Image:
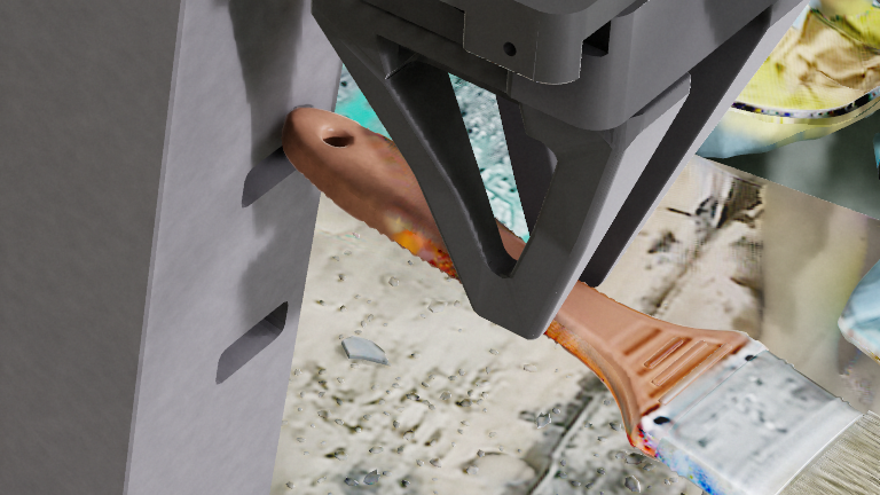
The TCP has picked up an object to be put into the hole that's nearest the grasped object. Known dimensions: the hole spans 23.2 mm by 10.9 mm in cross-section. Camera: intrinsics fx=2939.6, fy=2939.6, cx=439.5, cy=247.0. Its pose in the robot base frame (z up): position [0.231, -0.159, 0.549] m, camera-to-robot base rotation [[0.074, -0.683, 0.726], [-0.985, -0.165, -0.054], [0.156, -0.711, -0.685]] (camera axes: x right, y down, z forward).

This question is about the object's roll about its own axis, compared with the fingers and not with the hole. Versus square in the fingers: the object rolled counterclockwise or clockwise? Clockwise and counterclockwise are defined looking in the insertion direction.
Clockwise
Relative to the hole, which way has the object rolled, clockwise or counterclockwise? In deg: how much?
7.9 degrees clockwise
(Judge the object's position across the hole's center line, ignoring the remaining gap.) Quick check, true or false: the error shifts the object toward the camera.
True
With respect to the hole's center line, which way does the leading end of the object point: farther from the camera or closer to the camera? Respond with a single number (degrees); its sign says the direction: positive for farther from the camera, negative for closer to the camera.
-0.9
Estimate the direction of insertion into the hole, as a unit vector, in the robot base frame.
[0.54, 0.84, 0.00]
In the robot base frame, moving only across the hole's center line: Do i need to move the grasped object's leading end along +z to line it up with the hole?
No
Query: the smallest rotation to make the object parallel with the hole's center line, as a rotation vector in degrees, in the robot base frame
[-1, 1, 0]
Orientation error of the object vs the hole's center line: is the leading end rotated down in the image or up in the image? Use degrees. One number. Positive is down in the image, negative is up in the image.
-0.7
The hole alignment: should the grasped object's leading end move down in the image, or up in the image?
Down
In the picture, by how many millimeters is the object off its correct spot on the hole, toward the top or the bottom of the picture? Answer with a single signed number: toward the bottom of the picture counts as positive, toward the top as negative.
-8.2 mm
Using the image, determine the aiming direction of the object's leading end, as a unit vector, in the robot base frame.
[0.54, 0.84, 0.02]
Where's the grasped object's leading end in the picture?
(288, 121)
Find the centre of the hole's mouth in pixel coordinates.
(279, 164)
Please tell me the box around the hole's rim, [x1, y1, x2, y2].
[241, 122, 318, 207]
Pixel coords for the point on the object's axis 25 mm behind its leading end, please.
(387, 186)
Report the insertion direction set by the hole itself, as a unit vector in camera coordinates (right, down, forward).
[-0.79, -0.51, 0.35]
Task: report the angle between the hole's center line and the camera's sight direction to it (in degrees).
66.3
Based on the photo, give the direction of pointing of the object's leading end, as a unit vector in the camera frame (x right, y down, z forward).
[-0.79, -0.52, 0.33]
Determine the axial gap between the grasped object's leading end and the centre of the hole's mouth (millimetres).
0.2
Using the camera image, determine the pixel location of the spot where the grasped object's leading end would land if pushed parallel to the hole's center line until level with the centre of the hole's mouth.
(287, 120)
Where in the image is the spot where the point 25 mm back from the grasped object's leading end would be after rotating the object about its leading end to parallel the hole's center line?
(388, 184)
